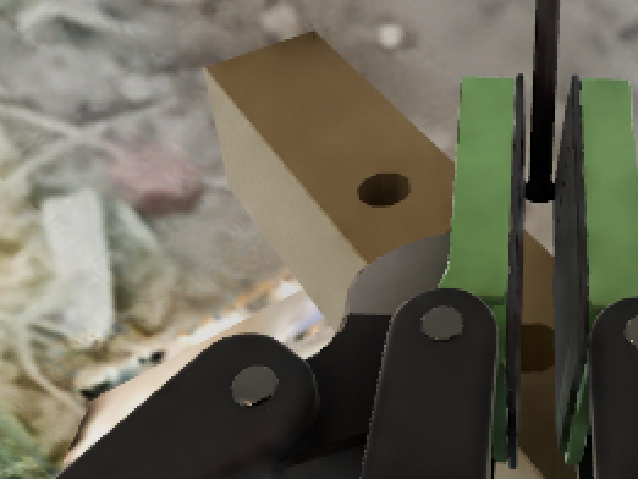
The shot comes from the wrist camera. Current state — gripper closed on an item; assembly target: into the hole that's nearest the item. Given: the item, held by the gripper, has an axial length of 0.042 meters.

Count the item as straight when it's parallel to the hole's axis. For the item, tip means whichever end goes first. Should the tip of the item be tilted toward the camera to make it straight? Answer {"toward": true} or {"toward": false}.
{"toward": false}
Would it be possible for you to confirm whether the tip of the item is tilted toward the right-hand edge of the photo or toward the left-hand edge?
It is tilted toward the left-hand edge.
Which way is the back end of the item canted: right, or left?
It's canted right.
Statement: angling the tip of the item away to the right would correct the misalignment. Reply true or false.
true
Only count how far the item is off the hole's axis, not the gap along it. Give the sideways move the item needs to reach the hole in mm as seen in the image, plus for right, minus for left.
-2.3 mm
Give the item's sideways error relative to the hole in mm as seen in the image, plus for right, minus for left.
+2.3 mm
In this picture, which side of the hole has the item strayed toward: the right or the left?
It has strayed toward the right.
